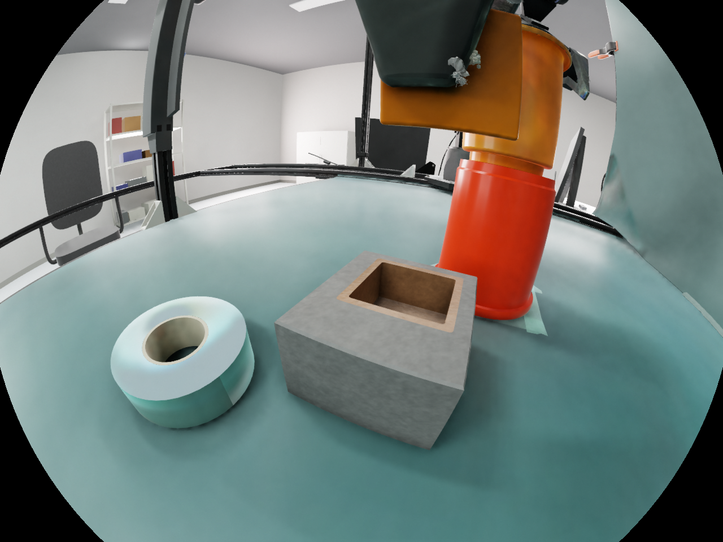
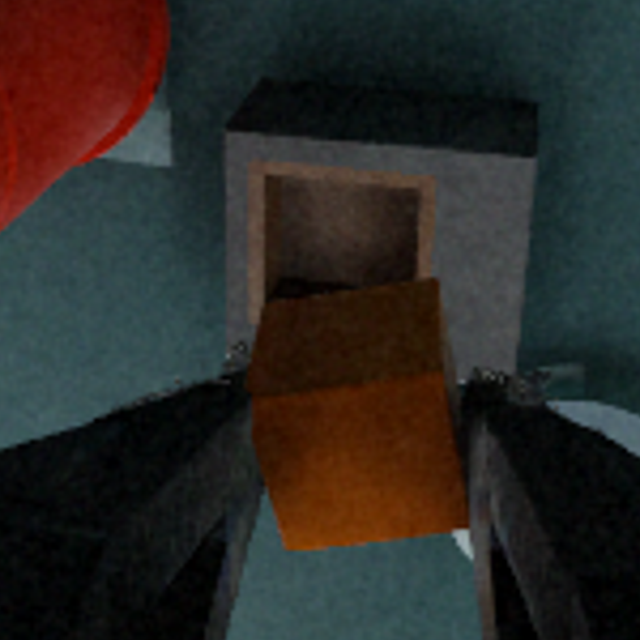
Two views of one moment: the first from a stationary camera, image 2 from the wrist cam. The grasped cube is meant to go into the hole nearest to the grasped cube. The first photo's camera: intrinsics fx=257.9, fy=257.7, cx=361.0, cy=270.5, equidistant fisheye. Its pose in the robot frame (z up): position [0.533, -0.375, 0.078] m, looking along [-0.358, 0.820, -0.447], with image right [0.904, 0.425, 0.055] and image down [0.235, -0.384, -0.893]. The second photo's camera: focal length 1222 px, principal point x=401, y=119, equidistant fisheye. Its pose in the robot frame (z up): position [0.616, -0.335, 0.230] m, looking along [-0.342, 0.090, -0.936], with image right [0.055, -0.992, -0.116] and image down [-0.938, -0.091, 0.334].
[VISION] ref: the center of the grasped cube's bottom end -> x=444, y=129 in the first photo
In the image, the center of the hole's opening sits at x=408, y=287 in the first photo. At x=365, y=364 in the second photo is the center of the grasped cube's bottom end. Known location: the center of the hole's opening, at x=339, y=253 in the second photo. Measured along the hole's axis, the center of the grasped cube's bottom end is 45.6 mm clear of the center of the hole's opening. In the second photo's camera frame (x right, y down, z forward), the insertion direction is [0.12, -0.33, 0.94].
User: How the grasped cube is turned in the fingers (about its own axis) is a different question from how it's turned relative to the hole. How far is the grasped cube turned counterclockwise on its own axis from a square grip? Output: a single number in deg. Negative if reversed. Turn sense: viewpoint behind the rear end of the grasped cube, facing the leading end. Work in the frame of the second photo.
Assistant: 13
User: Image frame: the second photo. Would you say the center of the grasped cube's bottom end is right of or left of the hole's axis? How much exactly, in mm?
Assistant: right, 9.2 mm
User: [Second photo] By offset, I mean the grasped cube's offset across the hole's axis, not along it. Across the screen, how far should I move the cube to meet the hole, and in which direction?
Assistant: 9.2 mm to the left
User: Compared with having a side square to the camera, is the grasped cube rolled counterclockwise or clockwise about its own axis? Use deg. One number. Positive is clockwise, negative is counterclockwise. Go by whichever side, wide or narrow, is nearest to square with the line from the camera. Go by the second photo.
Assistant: -14
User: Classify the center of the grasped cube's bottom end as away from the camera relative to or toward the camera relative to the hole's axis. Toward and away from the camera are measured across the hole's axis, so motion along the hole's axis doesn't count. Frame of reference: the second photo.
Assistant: toward
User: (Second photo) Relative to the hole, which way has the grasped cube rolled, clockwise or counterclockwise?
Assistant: counterclockwise
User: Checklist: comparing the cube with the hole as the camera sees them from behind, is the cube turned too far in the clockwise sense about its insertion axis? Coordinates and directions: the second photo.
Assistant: No
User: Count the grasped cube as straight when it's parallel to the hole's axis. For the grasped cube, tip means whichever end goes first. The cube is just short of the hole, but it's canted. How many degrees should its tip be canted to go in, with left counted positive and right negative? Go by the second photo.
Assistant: -6°
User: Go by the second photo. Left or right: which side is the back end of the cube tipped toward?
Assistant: Right
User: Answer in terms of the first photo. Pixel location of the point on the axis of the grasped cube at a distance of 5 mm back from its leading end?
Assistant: x=445, y=107
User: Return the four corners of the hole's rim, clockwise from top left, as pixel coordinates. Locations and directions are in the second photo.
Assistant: x=263, y=174, x=421, y=188, x=412, y=328, x=263, y=313
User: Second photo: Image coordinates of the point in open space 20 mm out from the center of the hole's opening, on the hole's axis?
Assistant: x=319, y=306
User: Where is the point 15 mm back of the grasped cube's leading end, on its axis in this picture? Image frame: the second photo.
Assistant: x=362, y=424
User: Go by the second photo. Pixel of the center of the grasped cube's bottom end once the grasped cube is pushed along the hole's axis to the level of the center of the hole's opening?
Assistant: x=403, y=229
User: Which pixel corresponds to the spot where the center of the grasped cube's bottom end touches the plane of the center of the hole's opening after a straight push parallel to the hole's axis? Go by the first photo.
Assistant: x=417, y=311
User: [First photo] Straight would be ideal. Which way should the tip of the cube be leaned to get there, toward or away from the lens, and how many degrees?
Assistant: Toward the lens, 6°
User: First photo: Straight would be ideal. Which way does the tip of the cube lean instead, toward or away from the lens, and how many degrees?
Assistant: Away from the lens, 6°
